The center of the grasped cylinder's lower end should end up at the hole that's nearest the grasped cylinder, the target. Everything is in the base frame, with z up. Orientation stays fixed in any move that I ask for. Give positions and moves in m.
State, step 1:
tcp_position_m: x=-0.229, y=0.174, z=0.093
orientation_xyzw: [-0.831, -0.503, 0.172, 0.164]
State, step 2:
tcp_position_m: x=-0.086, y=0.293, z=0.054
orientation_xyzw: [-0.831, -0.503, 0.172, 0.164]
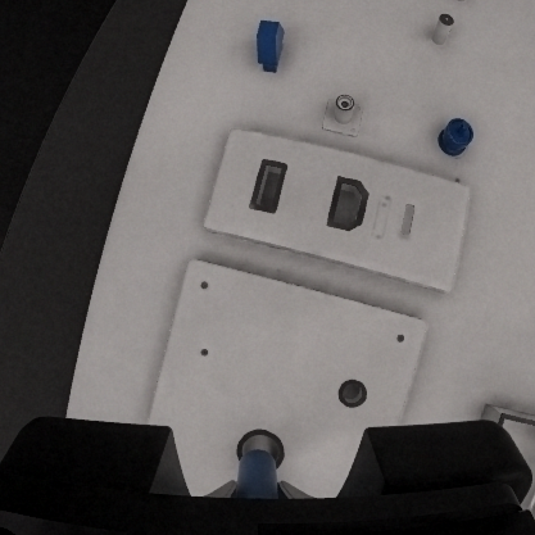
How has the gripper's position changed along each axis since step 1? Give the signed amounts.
x=0.143, y=0.119, z=-0.039
